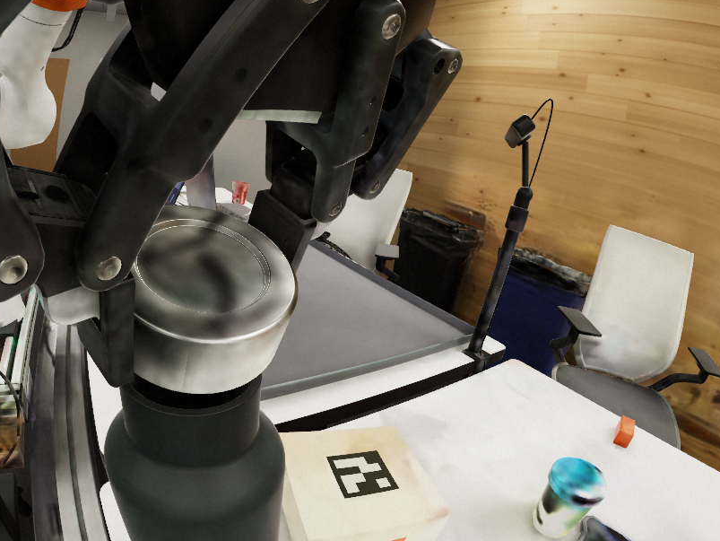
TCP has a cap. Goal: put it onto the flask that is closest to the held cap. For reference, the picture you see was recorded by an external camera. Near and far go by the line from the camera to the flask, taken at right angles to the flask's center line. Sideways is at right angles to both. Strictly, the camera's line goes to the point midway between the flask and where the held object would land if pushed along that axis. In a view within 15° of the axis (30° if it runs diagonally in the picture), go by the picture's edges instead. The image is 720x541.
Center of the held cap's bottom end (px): [190, 315]
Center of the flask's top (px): [189, 366]
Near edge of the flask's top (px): [191, 415]
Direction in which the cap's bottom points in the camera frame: [-0.44, 0.76, 0.48]
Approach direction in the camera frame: [-0.21, 0.94, 0.28]
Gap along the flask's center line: 18.5 mm
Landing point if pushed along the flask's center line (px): [190, 366]
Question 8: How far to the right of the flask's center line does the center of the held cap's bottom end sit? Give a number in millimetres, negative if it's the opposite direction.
0.5
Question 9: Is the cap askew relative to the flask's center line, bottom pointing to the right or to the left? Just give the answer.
Left
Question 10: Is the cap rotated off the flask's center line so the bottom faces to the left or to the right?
Left
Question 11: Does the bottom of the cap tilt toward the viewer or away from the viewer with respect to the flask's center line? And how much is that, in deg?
20° away
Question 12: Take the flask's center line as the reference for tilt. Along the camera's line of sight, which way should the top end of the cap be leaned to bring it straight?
Away from the camera
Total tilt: 21°
